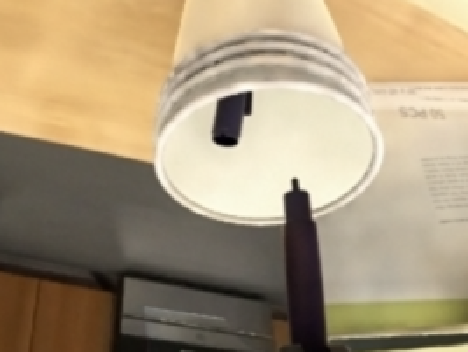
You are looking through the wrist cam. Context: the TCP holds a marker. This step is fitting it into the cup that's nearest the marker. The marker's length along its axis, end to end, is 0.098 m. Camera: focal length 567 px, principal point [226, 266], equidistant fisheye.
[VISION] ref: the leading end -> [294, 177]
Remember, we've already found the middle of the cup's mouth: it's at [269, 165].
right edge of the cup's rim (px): [375, 155]
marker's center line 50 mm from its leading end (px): [306, 315]
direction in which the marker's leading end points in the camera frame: [-0.02, -0.91, 0.41]
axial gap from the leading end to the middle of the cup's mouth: 3.4 mm
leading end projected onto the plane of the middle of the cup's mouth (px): [293, 170]
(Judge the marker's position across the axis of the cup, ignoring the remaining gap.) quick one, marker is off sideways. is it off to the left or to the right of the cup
to the right
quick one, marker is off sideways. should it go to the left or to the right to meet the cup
to the left
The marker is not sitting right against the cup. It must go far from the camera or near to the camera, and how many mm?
Near to the camera, by 3.9 mm.
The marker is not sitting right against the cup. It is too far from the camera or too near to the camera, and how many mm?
Too far from the camera, by 3.9 mm.
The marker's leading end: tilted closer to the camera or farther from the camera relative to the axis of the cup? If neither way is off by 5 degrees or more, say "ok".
ok
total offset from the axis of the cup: 9.0 mm
